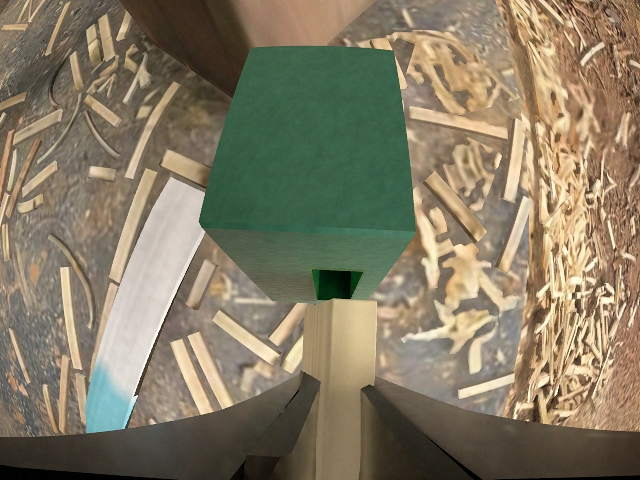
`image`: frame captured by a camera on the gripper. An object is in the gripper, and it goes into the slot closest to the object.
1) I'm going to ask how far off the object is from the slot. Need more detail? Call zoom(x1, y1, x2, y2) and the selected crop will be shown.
zoom(200, 150, 530, 480)
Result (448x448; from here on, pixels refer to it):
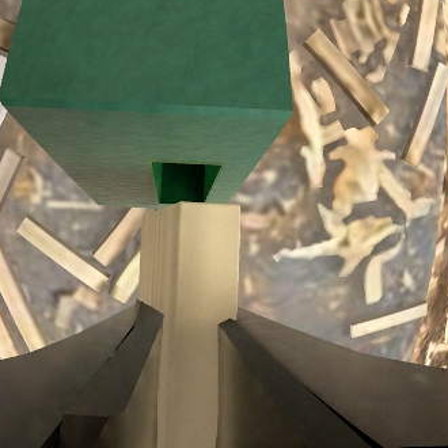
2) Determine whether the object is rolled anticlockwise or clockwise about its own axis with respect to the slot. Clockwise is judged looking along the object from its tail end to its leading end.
Clockwise
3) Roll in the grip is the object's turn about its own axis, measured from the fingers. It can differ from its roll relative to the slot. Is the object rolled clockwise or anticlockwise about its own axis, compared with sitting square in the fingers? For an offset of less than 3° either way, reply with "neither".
Clockwise
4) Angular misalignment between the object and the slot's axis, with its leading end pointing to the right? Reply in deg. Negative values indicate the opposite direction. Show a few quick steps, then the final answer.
Leading end at (181, 210)
30 mm back along its center line: (172, 394)
If it were straight, that would be at (170, 399)
The difference has a component of 2.2 px to the right
At about 6.5 px/mm, that's 2.2 / 6.5 = 0.3 mm
Its tail end leans asin(0.3 / 30) = 1° that way, so its leading end points to the left
So: -1
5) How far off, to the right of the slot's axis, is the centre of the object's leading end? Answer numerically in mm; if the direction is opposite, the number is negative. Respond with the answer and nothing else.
-0.1
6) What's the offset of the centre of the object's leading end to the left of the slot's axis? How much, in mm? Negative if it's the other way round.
0.1
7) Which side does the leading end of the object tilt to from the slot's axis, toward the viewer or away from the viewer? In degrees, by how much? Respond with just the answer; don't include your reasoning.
Toward, 4°
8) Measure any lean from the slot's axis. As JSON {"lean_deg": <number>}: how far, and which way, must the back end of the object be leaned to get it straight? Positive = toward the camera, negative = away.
{"lean_deg": 4}
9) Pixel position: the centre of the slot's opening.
(183, 188)
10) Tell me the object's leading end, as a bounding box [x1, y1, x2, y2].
[141, 201, 241, 217]
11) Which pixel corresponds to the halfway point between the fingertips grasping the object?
(184, 300)
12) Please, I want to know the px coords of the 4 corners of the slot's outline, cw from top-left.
(151, 161), (221, 165), (203, 205), (158, 203)
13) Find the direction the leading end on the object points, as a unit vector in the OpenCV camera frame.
[0.05, -0.96, 0.28]
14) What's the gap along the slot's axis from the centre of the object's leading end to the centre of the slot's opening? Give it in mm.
3.6 mm
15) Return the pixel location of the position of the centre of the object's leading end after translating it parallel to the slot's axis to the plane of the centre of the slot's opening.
(182, 188)
